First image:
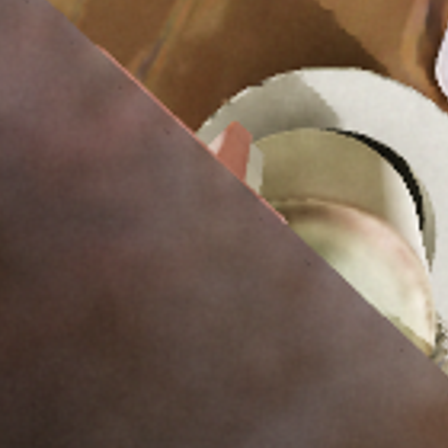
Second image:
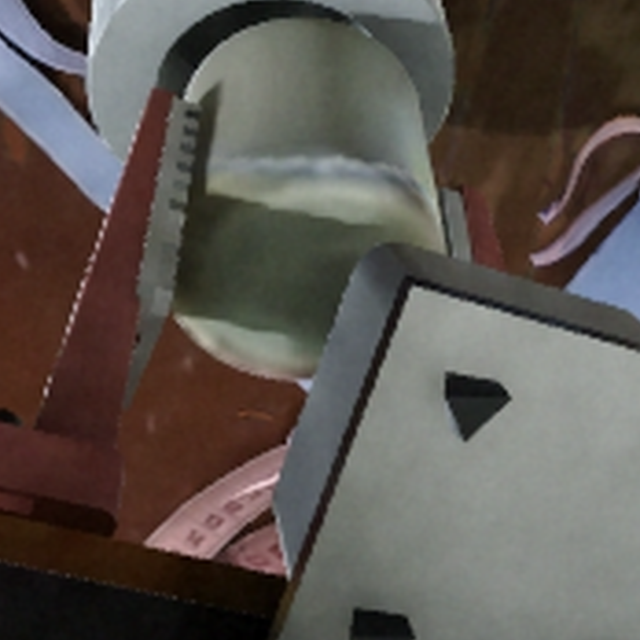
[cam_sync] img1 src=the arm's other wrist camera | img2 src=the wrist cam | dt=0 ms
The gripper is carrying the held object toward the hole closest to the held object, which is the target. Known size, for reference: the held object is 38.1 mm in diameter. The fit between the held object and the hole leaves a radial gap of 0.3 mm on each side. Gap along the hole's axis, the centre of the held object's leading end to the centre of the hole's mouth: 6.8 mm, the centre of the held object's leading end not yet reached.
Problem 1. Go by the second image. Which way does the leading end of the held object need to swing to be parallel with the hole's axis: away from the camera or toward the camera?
toward

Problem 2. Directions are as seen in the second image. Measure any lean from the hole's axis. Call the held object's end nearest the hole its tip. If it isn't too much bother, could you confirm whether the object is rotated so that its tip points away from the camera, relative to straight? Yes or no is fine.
Yes

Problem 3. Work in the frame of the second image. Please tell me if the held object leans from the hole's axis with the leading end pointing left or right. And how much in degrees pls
3.0° right

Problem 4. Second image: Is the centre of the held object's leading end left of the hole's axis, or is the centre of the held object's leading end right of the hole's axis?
right

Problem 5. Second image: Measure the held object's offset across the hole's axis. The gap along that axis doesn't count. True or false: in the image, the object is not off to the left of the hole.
True
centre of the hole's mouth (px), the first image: (329, 236)
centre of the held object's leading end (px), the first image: (308, 232)
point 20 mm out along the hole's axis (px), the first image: (331, 253)
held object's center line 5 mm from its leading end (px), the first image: (308, 242)
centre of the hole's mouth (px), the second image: (274, 94)
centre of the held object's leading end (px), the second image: (301, 120)
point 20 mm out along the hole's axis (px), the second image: (281, 179)
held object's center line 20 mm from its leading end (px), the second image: (302, 190)
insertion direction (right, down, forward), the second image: [-0.09, -0.70, 0.70]
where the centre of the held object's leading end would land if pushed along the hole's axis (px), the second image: (298, 93)
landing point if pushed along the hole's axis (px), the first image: (309, 227)

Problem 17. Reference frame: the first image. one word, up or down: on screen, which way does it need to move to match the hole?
down

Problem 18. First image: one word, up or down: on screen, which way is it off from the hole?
up
